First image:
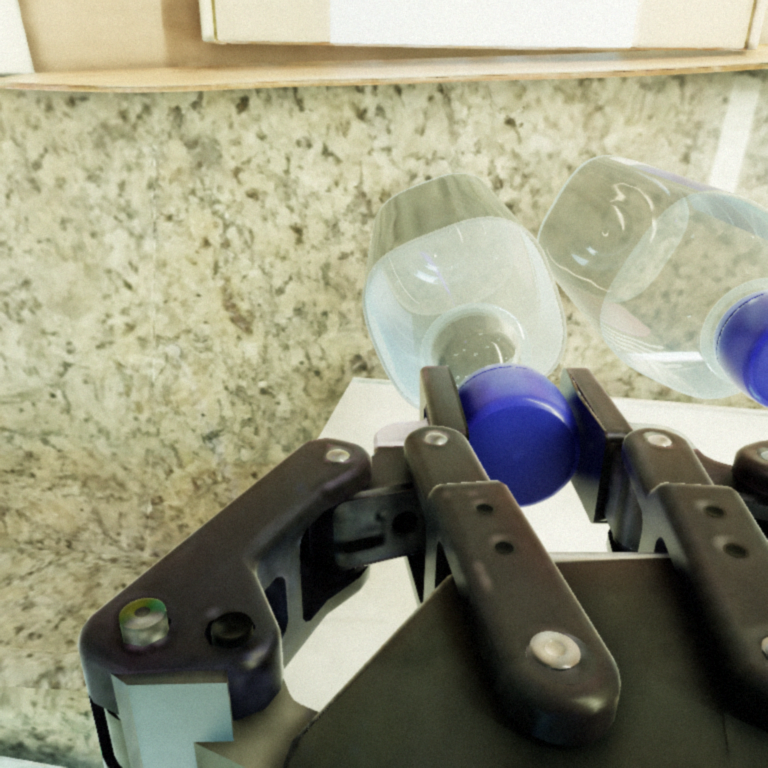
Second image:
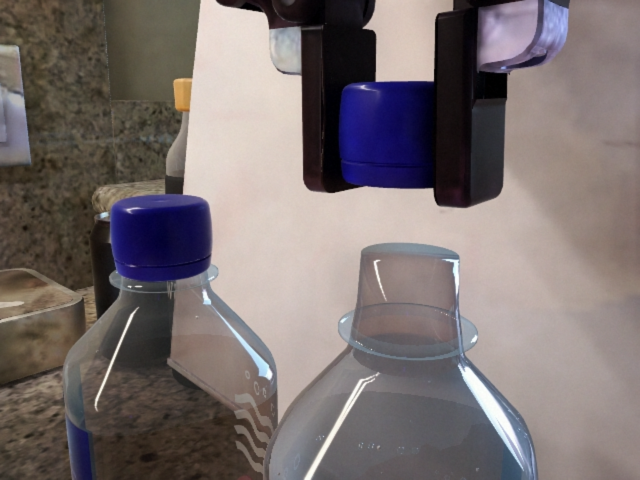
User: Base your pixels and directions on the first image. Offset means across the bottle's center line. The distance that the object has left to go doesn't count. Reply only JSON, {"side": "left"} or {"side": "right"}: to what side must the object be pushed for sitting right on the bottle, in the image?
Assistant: {"side": "left"}

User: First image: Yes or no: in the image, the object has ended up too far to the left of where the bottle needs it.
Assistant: No

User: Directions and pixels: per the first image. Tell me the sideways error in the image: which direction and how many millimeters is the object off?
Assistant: Right, 2.4 mm

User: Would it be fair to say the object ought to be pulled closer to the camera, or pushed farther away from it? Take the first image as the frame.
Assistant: pulled

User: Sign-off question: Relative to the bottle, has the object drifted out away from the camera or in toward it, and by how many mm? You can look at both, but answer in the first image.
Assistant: Out away from the camera, 2.3 mm
